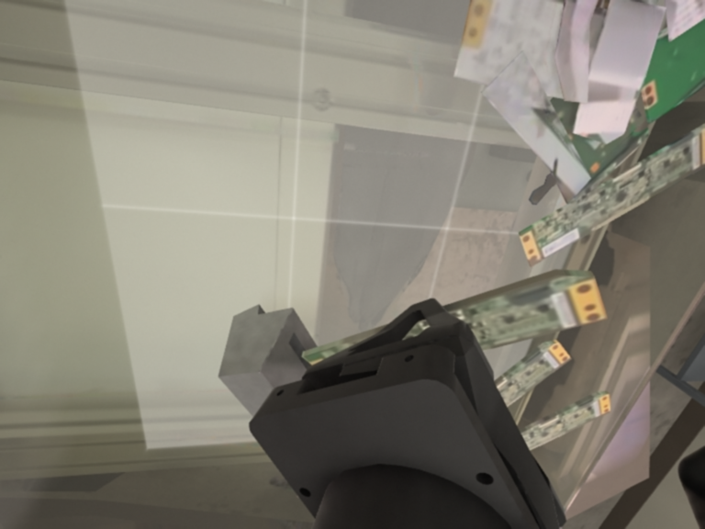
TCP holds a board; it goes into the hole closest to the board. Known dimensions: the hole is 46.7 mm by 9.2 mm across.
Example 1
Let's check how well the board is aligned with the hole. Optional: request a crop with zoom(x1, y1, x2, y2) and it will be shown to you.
zoom(210, 139, 600, 529)
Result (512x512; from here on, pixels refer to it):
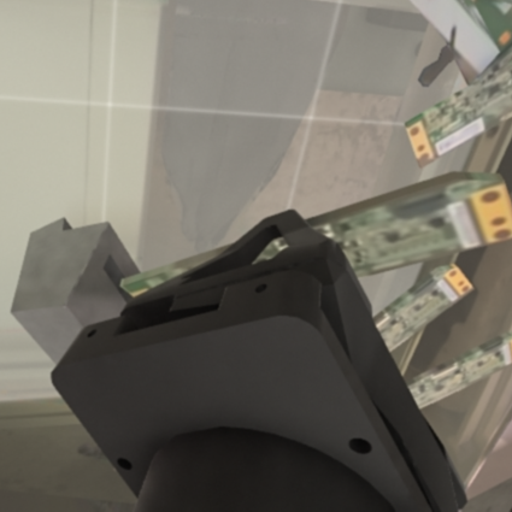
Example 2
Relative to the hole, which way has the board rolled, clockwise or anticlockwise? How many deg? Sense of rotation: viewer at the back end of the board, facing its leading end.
8° anticlockwise
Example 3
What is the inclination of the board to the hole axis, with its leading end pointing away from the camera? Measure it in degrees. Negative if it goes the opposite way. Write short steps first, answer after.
If it were straight, the board would be seen about 60° from end-on
It's seen about 53° from end-on
Its back end leans 60 - 53 = 7° nearer to the camera, so its leading end points further from the camera
So: 7
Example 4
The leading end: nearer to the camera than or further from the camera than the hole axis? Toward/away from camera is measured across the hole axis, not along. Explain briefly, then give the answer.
Leading end at (147, 304), hole at (128, 293)
Gap along the axis ≈ 6.0 mm
Pushed straight in, it lands at (136, 305)
Its miss has a component of 7.3 px further from the camera
Scale that way ≈ 1.06 px/mm
Offset = 7.3 / 1.06 = 6.9 mm
So: Further
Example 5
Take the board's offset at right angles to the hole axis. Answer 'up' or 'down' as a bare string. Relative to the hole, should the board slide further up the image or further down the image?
up
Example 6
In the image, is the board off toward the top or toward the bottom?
Bottom
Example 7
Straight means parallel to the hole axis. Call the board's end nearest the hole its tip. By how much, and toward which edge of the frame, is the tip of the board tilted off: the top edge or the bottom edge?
8° toward the bottom edge
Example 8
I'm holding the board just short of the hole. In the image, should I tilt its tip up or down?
Up
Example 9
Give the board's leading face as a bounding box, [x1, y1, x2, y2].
[119, 279, 171, 327]
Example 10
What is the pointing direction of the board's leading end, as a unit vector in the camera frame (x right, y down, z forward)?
[-0.82, 0.37, 0.44]
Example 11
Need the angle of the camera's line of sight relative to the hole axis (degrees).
58
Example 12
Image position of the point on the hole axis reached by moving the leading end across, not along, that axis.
(138, 292)
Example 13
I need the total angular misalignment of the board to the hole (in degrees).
10
